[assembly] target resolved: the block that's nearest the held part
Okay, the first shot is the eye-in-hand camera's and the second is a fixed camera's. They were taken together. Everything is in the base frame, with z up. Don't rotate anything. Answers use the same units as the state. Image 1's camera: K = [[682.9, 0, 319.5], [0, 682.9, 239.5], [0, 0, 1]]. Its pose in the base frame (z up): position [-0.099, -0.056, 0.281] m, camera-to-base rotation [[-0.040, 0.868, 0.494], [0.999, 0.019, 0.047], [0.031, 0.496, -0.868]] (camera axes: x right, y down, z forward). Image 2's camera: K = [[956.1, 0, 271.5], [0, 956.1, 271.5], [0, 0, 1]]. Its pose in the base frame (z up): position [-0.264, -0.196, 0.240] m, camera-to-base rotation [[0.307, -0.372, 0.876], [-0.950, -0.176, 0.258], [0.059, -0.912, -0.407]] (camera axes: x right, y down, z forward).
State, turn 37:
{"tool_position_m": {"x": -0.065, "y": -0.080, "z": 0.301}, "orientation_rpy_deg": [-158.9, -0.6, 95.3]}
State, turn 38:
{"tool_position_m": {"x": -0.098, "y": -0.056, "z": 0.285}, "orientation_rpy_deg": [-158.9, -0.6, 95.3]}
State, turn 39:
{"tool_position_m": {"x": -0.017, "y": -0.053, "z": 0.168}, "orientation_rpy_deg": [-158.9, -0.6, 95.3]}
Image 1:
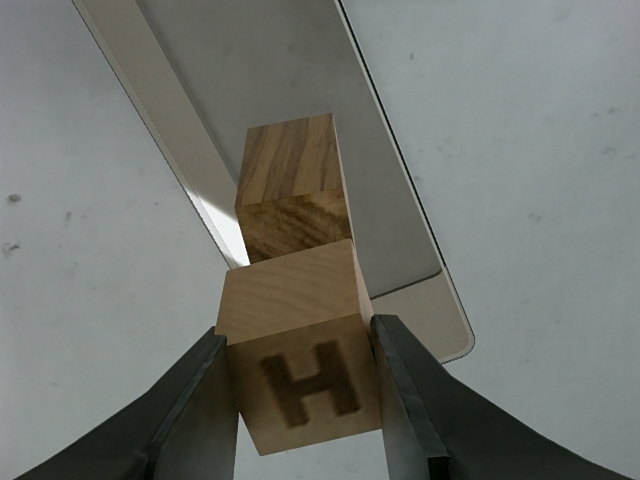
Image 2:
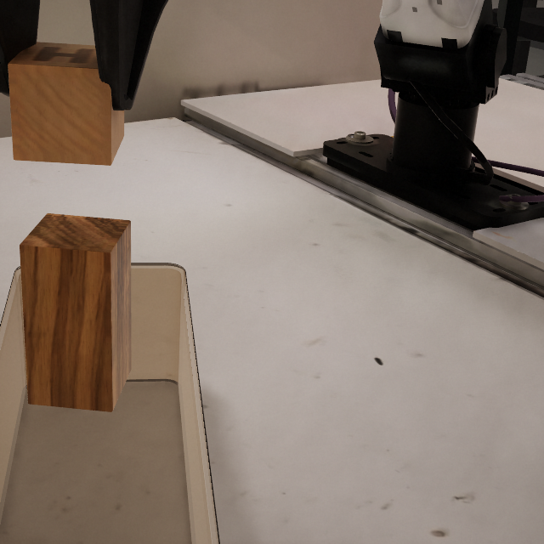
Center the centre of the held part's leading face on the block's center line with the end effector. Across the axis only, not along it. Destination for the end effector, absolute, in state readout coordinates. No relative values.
{"x": -0.017, "y": -0.055, "z": 0.168}
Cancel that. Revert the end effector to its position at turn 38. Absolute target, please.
{"x": -0.098, "y": -0.056, "z": 0.285}
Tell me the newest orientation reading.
[-158.9, -0.6, 95.3]
